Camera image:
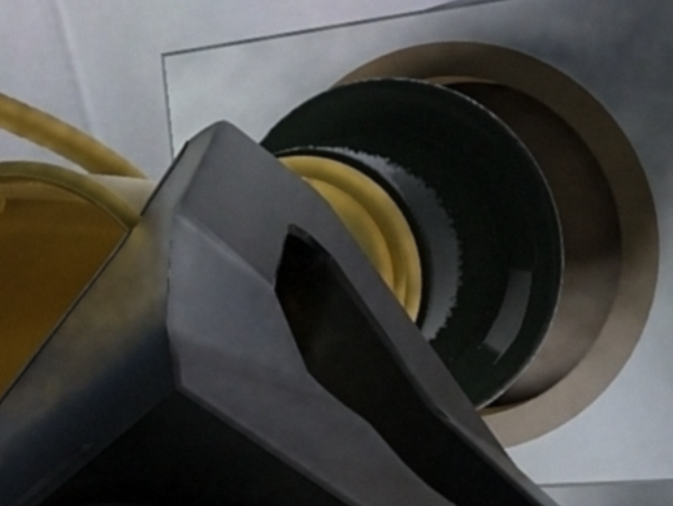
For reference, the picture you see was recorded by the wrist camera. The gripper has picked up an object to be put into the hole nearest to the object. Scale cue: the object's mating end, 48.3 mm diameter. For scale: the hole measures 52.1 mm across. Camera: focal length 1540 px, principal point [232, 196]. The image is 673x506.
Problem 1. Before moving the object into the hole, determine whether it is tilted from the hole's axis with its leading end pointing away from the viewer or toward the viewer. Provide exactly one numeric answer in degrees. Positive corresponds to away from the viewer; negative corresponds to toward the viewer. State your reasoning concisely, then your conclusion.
Leading end at [387, 254]
50 mm back along its center line: [241, 294]
If it were straight, that would be at [247, 269]
The difference has a component of 8.3 px away from the viewer
At about 8.54 px/mm, that's 8.3 / 8.54 = 1.0 mm
Its back end leans asin(1.0 / 50) = 1° that way, so its leading end points toward the viewer
=> -1
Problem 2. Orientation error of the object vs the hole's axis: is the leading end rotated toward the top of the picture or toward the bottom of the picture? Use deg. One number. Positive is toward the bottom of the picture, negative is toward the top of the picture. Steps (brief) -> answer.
Leading end at [387, 254]
50 mm back along its center line: [241, 294]
If it were straight, that would be at [247, 269]
The difference has a component of 24.2 px toward the bottom of the picture
At about 9.31 px/mm, that's 24.2 / 9.31 = 2.6 mm
Its back end leans asin(2.6 / 50) = 3° that way, so its leading end points toward the top of the picture
=> -3
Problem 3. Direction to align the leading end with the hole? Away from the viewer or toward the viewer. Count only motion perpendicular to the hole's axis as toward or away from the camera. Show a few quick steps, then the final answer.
Leading end at [387, 254], hole at [448, 247]
Gap along the axis ≈ 26.5 mm
Pushed straight in, it lands at [440, 248]
Its miss has a component of 8.0 px away from the viewer
Scale that way ≈ 6.35 px/mm
Offset = 8.0 / 6.35 = 1.3 mm
=> Toward
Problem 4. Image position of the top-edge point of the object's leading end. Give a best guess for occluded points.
[364, 79]
